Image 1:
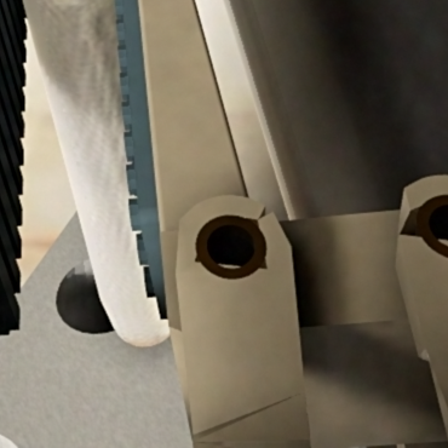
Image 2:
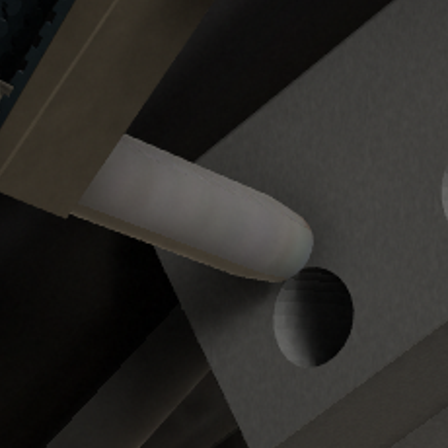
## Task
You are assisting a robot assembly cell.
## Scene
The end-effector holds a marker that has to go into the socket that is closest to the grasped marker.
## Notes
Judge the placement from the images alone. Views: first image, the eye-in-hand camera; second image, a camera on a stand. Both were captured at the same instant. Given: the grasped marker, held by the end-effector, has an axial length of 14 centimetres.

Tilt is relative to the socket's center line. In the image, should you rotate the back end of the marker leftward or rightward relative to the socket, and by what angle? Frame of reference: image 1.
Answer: Rightward, 2°

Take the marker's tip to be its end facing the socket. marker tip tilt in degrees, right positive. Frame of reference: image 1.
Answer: 2

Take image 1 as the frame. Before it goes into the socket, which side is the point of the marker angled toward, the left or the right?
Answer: It's angled toward the right.

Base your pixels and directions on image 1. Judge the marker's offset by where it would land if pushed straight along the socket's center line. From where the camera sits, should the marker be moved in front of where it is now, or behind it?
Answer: behind

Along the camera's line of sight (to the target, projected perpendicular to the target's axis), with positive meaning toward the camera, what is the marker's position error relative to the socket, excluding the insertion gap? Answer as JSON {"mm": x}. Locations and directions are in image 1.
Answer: {"mm": 10}

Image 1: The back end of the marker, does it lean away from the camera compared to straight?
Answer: No

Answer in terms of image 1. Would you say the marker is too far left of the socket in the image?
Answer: No

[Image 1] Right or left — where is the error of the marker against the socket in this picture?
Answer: Right
